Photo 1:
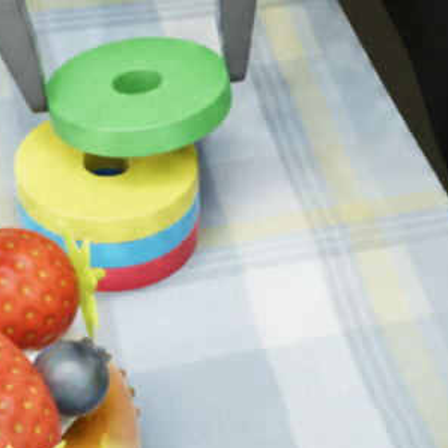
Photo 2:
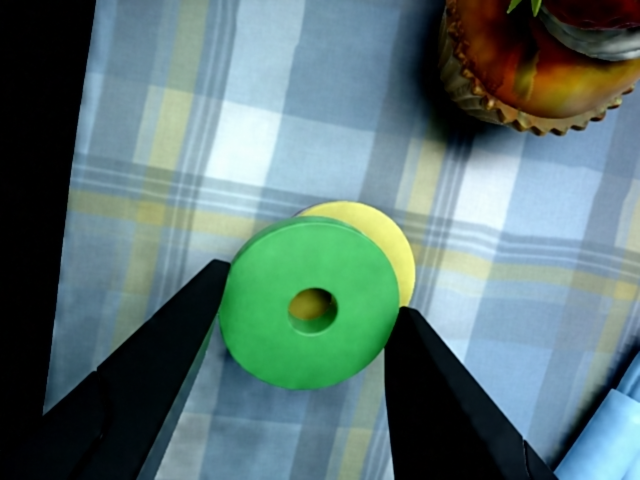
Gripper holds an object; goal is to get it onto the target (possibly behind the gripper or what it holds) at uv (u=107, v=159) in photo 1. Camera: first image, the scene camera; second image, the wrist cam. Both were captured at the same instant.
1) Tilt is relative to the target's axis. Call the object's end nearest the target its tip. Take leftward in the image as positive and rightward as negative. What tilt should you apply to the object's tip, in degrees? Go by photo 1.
7°
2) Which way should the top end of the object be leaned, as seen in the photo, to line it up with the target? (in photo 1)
Right
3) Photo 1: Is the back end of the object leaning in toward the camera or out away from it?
away
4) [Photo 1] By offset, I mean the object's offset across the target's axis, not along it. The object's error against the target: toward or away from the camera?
Away
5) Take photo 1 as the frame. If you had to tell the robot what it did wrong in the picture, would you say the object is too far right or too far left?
I'd say it's too far right.
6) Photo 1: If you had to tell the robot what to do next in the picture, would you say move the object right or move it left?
I'd say move it left.
